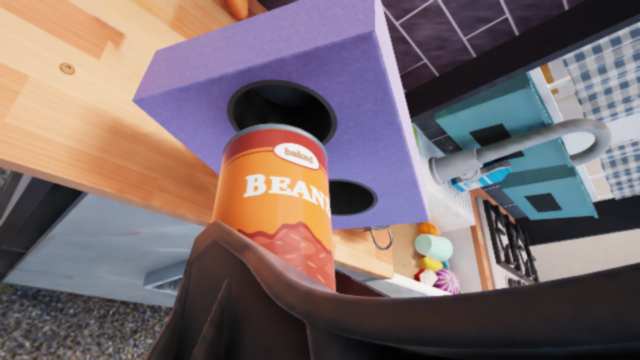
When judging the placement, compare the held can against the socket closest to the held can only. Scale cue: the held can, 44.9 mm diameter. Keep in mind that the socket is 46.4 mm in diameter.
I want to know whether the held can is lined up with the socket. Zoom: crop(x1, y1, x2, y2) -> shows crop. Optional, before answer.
crop(120, 20, 430, 330)
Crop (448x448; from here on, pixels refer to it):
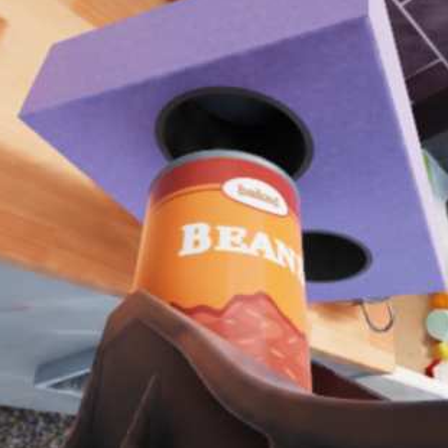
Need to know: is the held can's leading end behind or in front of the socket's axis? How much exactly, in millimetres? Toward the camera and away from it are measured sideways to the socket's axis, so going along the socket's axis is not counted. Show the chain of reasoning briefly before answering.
Leading end at (225, 203), socket at (234, 147)
Gap along the axis ≈ 22.5 mm
Pushed straight in, it lands at (235, 146)
Its miss has a component of 0.7 px toward the viewer
Scale that way ≈ 1.99 px/mm
Offset = 0.7 / 1.99 = 0.4 mm
Answer: In front, 0.4 mm
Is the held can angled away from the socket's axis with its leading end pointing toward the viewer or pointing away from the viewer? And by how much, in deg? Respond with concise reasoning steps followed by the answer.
Leading end at (225, 203)
30 mm back along its center line: (221, 290)
If it were straight, that would be at (209, 295)
The difference has a component of 6.0 px toward the viewer
At about 1.47 px/mm, that's 6.0 / 1.47 = 4.1 mm
Its rear end leans asin(4.1 / 30) = 8° that way, so its leading end points away from the viewer
Answer: Away, 8°
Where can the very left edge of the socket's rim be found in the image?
(162, 133)
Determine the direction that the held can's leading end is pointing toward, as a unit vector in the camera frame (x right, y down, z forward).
[-0.04, -0.79, 0.61]
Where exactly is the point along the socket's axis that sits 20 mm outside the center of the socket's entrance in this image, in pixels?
(226, 197)
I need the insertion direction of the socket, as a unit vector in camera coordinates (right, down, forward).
[0.07, -0.86, 0.51]
